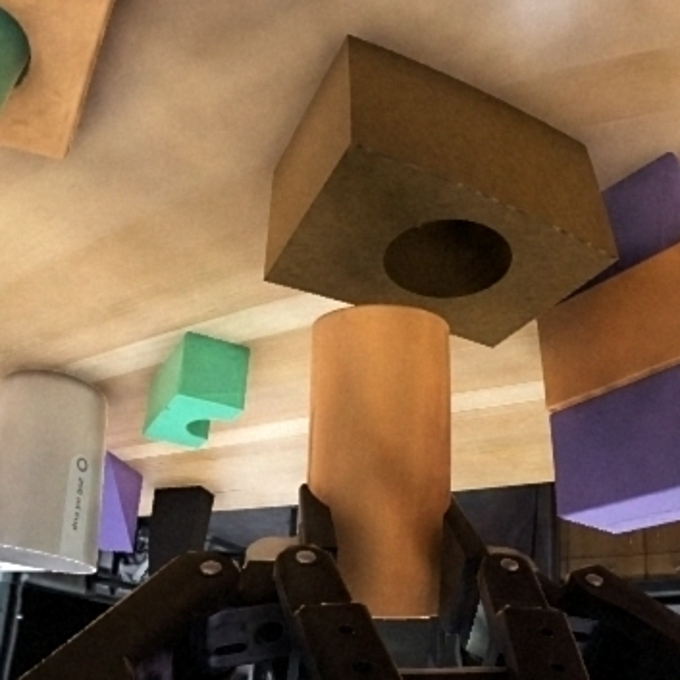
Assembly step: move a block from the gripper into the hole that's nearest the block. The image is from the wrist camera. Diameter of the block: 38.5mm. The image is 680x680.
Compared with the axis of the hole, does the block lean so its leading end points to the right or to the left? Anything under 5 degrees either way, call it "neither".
neither
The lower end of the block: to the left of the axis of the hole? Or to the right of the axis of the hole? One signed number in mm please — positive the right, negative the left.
-20
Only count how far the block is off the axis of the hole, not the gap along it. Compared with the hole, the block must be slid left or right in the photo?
Right
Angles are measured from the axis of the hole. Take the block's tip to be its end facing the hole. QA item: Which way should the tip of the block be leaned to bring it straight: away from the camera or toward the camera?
The tip should be leaned 12° away from the camera.
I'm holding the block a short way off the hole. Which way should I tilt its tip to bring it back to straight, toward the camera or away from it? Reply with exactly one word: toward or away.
away
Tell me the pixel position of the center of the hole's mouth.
(447, 261)
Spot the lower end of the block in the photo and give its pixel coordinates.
(380, 328)
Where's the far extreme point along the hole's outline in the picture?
(447, 298)
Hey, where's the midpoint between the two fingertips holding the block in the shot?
(372, 518)
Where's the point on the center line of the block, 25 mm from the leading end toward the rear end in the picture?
(380, 417)
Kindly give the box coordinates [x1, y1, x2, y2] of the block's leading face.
[311, 303, 448, 349]
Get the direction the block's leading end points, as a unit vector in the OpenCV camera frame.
[0.06, -0.99, 0.13]
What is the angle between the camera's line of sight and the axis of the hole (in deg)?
53
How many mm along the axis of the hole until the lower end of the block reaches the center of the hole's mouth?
25 mm
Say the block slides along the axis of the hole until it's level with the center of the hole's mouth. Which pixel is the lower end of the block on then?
(379, 255)
